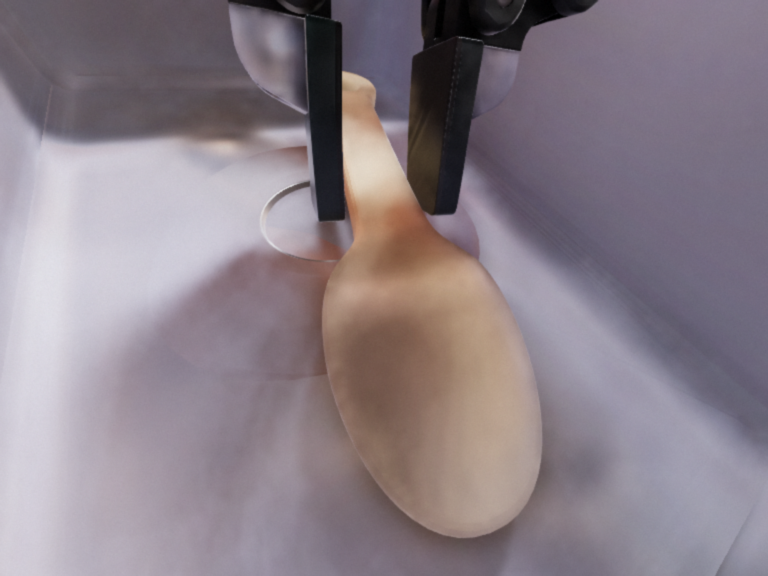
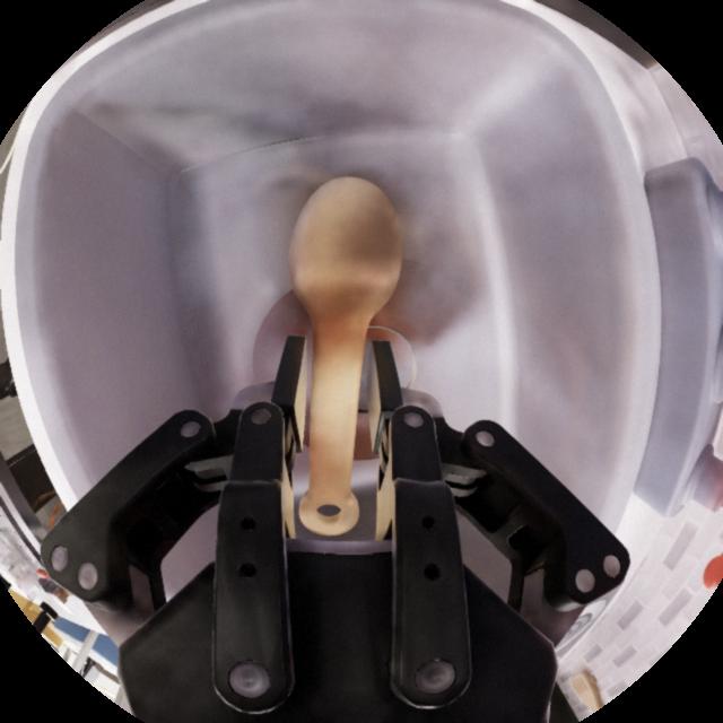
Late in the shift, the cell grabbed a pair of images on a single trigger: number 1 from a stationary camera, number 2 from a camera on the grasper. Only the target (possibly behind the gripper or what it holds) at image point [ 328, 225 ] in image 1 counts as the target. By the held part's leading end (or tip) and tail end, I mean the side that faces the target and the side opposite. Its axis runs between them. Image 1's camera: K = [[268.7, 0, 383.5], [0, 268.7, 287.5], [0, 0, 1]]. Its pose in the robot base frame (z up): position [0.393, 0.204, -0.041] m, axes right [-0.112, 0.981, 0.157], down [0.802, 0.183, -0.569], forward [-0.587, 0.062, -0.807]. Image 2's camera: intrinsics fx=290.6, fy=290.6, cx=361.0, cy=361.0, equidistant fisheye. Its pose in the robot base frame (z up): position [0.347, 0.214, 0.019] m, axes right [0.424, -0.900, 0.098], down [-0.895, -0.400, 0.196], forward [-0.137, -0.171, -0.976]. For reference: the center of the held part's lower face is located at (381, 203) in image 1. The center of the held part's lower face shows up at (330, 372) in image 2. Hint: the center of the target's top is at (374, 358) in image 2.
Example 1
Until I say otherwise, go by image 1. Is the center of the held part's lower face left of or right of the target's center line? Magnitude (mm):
right, 15.3 mm

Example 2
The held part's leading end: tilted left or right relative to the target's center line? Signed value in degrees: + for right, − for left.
0

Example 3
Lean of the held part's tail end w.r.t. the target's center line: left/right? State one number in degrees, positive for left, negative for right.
0

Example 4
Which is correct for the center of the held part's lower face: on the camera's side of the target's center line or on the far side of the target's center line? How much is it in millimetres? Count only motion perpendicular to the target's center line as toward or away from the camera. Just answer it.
far side, 10.6 mm

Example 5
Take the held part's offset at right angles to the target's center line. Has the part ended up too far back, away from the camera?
Yes
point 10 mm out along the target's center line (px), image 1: (328, 196)
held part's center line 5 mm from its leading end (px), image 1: (383, 189)
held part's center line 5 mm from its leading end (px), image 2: (330, 375)
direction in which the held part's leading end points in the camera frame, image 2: [-0.10, -0.19, 0.98]
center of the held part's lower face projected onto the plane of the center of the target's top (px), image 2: (330, 371)
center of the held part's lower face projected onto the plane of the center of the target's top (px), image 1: (380, 208)

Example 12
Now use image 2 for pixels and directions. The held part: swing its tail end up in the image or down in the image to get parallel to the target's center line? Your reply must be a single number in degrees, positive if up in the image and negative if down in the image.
0

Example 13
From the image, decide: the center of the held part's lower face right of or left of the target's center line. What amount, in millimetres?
left, 17.9 mm

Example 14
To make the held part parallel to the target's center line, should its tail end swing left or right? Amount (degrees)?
0°

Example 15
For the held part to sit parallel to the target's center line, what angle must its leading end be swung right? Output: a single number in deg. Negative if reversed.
0
